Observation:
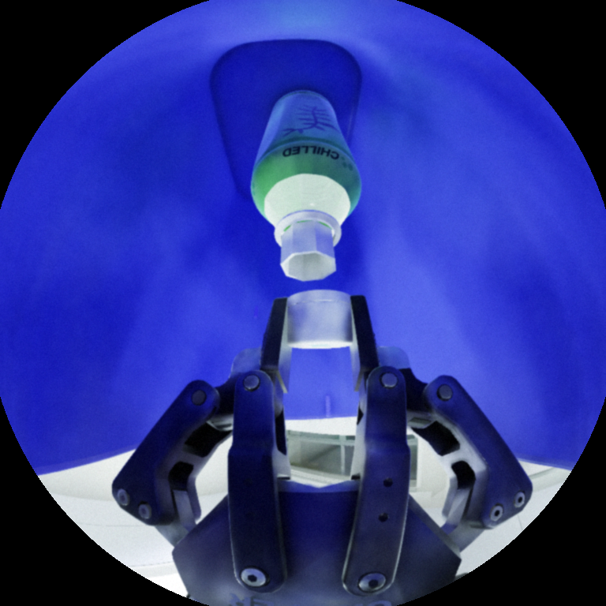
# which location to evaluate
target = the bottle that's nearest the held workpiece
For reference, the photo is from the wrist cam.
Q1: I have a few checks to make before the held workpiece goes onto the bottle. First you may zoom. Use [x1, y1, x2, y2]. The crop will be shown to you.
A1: [270, 210, 410, 350]
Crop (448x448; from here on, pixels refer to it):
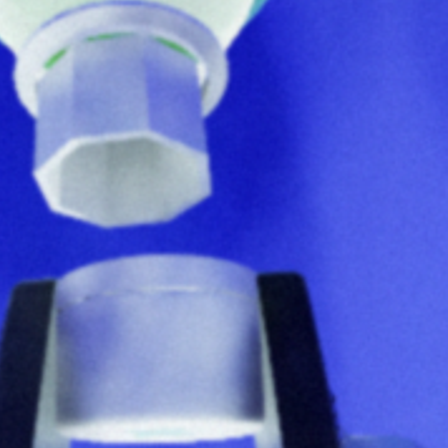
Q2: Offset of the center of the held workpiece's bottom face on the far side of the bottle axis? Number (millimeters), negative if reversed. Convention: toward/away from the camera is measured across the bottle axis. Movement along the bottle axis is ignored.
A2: 10.8
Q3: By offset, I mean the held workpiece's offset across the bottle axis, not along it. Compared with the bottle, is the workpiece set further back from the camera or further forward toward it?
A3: Further back
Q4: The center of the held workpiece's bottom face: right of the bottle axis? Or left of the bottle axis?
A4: Right
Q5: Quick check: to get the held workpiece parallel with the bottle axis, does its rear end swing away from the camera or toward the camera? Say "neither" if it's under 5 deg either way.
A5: Toward
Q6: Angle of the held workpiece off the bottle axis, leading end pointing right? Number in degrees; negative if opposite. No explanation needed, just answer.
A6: 1
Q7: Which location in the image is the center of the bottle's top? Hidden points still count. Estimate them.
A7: [125, 184]
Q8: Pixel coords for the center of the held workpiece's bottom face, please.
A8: [158, 288]
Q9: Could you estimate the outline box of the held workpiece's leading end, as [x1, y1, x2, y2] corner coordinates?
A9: [54, 250, 261, 316]
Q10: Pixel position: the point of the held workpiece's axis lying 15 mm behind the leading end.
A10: [161, 392]
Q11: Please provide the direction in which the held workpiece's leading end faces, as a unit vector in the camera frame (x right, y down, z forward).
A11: [-0.01, -0.95, 0.30]
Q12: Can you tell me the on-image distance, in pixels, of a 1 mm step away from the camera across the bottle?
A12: 3.9
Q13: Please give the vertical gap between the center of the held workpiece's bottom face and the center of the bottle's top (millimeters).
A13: 10.9
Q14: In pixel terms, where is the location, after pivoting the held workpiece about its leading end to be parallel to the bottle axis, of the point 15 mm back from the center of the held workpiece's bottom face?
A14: [162, 389]
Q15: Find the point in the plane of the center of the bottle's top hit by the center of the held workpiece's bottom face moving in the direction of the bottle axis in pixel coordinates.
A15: [155, 221]
